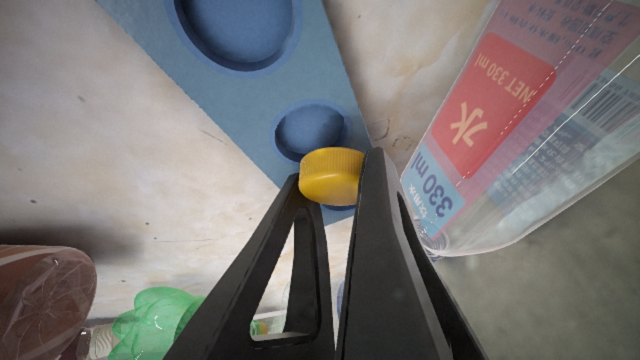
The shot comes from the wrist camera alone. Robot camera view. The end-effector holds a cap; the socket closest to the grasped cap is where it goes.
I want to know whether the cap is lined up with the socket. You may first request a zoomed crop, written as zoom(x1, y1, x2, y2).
zoom(230, 40, 440, 250)
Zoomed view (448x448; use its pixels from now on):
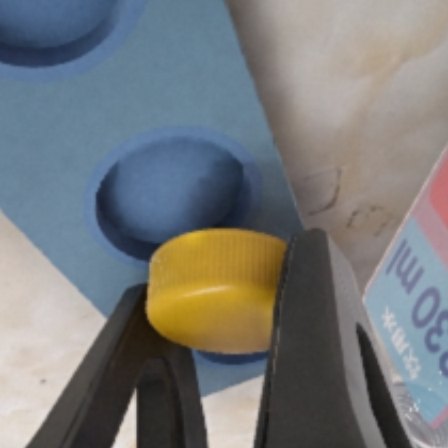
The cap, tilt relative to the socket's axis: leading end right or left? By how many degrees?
Right, 17°
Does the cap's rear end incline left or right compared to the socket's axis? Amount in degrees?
Left, 17°
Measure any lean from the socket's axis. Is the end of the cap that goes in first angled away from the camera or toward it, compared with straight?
toward
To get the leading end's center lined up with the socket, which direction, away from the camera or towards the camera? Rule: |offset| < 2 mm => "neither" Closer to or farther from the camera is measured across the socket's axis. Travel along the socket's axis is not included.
Towards
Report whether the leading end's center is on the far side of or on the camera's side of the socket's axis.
Far side
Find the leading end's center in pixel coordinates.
(229,272)
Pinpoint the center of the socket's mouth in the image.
(174,207)
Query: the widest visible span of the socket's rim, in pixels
157 px
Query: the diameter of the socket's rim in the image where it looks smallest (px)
124 px
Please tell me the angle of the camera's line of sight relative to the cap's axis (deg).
61°
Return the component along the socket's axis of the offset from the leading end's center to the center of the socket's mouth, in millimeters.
16 mm
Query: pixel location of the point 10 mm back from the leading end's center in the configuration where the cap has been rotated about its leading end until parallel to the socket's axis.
(241,313)
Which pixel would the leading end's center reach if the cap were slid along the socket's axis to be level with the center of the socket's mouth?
(212,218)
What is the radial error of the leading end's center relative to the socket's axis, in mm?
9 mm
